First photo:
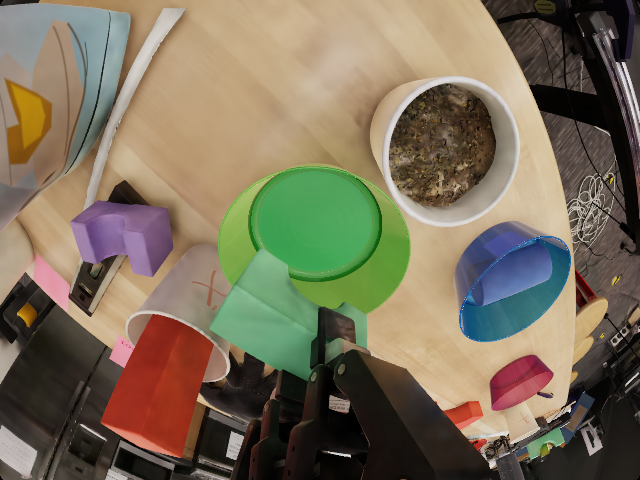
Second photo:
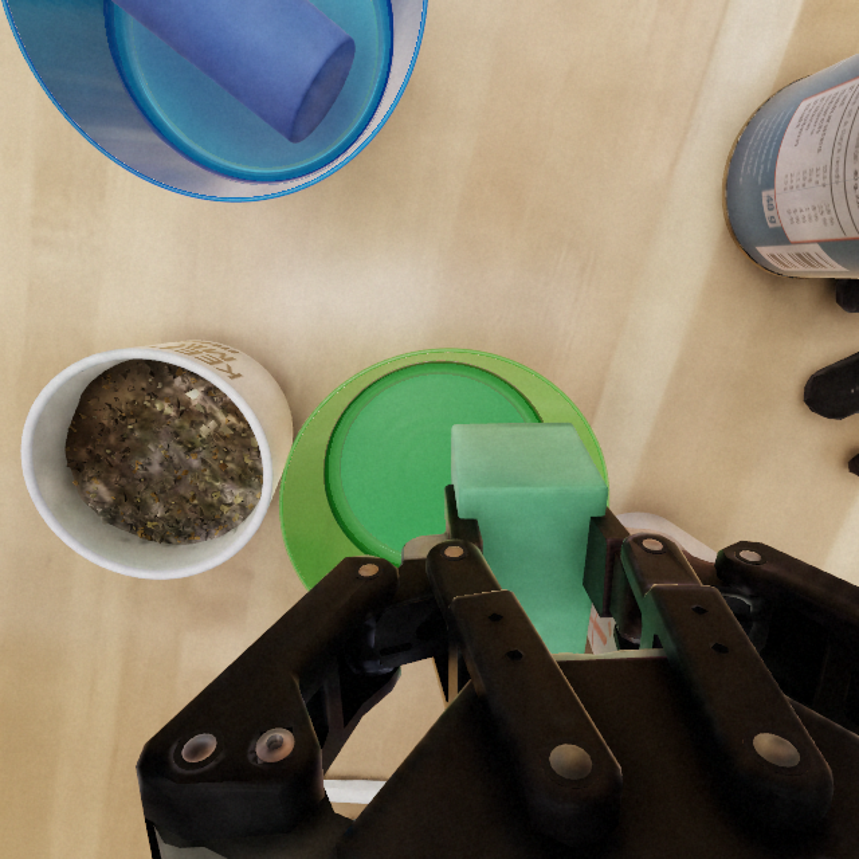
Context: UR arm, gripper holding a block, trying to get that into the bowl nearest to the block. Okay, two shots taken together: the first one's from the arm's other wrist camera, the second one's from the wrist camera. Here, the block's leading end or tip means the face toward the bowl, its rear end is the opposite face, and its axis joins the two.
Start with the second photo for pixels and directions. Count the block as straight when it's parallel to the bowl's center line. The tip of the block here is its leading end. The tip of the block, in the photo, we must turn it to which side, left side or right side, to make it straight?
left

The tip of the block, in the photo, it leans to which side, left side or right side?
right

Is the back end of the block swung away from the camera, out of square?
Yes

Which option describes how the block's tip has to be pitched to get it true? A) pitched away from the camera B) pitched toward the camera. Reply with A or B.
A

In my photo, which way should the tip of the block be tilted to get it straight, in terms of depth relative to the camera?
Away from the camera

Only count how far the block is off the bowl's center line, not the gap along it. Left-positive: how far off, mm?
-19.0 mm

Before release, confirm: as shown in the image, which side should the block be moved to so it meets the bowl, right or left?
Left
